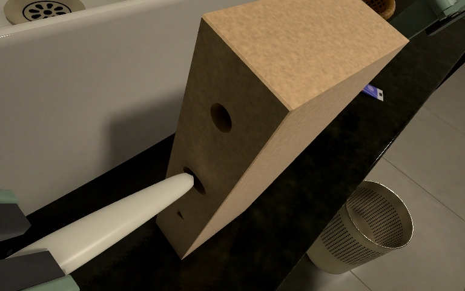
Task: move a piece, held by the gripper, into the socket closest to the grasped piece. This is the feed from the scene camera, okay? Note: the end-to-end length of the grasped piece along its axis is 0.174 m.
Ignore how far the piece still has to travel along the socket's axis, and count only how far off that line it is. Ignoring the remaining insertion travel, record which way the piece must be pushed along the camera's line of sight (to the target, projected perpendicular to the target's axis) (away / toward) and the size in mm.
Away, 5.5 mm

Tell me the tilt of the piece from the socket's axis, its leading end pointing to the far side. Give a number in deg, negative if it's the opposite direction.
4

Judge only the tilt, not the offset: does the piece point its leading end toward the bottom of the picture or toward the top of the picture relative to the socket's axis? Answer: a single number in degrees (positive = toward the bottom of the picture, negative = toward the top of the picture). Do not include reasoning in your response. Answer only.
1

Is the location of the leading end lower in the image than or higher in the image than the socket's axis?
higher

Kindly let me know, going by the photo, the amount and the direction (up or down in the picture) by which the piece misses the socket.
Up, 1.5 mm
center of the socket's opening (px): (194, 180)
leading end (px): (192, 177)
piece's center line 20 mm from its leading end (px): (143, 205)
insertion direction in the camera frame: [0.73, -0.43, 0.53]
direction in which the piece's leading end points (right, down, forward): [0.71, -0.39, 0.58]
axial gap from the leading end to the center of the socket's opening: 2.0 mm
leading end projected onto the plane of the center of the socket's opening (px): (197, 174)
